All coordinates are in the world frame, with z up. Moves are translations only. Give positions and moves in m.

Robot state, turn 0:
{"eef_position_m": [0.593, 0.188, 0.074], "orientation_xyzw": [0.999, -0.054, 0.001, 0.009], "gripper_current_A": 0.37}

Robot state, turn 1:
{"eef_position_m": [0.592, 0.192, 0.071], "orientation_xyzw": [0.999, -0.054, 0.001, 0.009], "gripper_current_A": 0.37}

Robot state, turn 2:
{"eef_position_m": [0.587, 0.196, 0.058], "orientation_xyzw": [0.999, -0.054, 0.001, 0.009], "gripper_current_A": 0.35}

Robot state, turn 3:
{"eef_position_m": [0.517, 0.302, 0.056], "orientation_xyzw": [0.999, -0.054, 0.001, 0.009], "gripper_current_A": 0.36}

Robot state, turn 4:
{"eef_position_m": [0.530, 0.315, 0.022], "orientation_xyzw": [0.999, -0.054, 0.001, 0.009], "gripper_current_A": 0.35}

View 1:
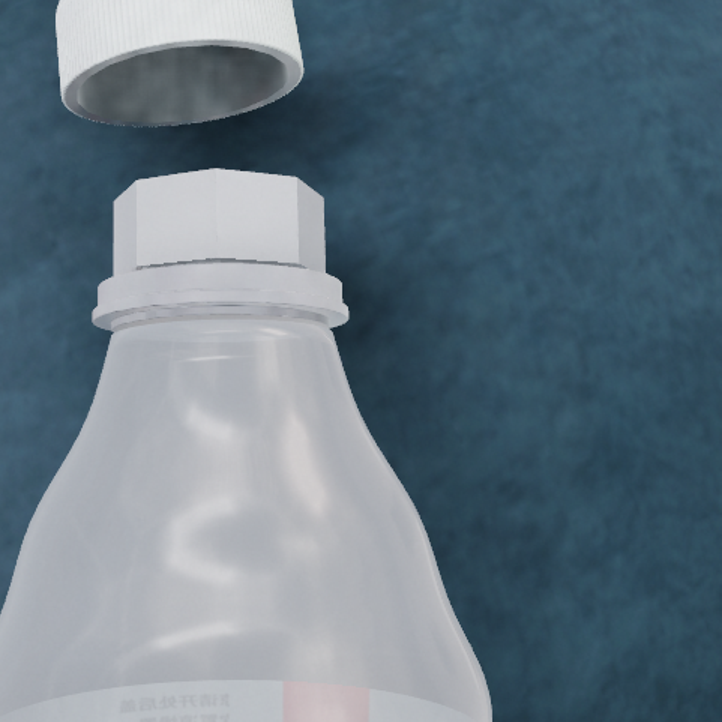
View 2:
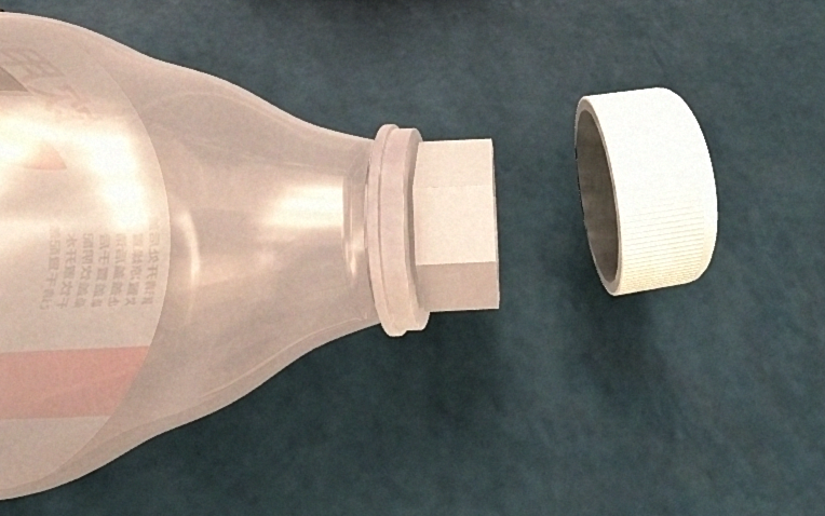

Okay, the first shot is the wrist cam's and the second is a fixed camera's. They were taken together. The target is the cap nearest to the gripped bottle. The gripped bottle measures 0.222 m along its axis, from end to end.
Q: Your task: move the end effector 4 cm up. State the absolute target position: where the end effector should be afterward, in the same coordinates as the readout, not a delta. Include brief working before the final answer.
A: Now at [0.530, 0.315, 0.022]
Move by [0.000, 0.000, 0.040]
x: 0.530 + 0.000 = 0.530
y: 0.315 + 0.000 = 0.315
z: 0.022 + 0.040 = 0.062
=> [0.530, 0.315, 0.062]
